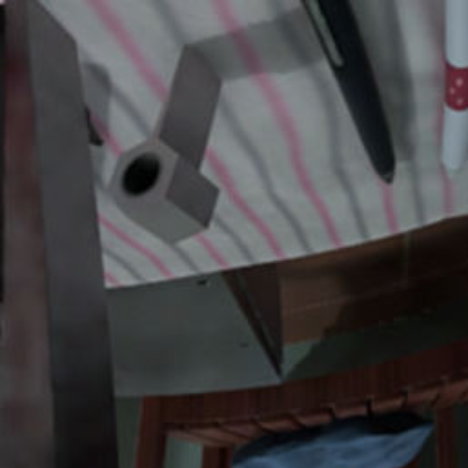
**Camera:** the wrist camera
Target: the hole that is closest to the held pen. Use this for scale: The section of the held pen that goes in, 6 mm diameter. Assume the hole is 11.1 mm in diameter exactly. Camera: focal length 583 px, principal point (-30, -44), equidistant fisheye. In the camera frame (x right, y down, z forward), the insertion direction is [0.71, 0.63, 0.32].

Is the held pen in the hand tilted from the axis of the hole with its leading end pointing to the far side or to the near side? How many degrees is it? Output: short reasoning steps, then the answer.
If it were straight, the held pen would be seen about 50° from end-on
It's seen about 29° from end-on
Its rear end leans 50 - 29 = 21° to the near side, so its leading end points to the far side
So: far side, 21 degrees
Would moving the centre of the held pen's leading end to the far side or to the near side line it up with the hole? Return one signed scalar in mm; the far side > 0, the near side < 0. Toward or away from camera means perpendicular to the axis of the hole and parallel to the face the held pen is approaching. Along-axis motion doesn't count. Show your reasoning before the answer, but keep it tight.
Leading end at (99, 142), hole at (140, 174)
Gap along the axis ≈ 17.6 mm
Pushed straight in, it lands at (140, 173)
Its miss has a component of 0.5 px to the far side
Scale that way ≈ 2.71 px/mm
Offset = 0.5 / 2.71 = 0.2 mm
So: -0.2
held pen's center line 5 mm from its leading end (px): (91, 136)
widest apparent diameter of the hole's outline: 44 px
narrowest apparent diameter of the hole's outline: 30 px
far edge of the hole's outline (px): (129, 165)
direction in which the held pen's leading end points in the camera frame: [0.56, 0.54, 0.63]
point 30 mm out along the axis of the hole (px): (66, 118)
